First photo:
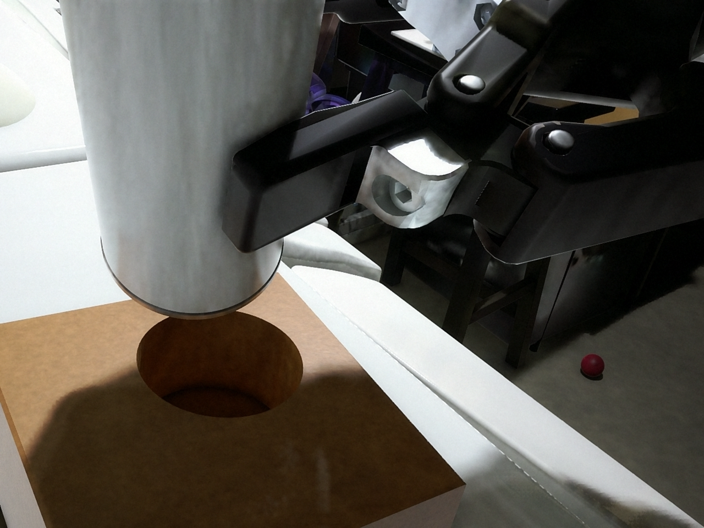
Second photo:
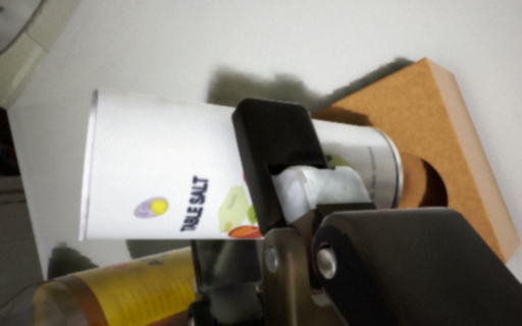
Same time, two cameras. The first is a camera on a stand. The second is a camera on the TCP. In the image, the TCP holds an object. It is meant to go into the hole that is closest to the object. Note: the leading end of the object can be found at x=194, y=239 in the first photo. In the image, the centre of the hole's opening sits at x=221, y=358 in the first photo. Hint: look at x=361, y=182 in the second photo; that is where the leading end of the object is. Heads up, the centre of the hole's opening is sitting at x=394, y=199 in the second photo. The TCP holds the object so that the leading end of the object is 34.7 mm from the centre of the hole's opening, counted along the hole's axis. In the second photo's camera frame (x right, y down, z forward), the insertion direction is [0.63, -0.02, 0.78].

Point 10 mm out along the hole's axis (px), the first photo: x=225, y=327
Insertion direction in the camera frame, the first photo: [-0.18, 0.84, 0.52]
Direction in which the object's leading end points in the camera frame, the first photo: [-0.16, 0.51, 0.85]
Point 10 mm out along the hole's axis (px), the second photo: x=385, y=202
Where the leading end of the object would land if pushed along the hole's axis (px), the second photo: x=396, y=178
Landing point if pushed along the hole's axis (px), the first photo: x=183, y=357
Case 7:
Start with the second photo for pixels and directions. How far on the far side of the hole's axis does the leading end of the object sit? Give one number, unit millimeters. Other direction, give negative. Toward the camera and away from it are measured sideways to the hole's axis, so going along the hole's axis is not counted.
-2.7
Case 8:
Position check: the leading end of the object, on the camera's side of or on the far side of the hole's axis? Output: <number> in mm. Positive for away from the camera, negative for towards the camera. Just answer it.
-2.7
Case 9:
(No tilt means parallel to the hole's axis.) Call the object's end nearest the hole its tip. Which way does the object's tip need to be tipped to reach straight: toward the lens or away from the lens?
Away from the lens, by 25°.
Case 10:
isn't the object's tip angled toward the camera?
yes
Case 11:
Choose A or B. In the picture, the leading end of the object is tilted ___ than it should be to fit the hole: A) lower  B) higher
A
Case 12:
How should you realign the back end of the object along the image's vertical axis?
Tilt it down
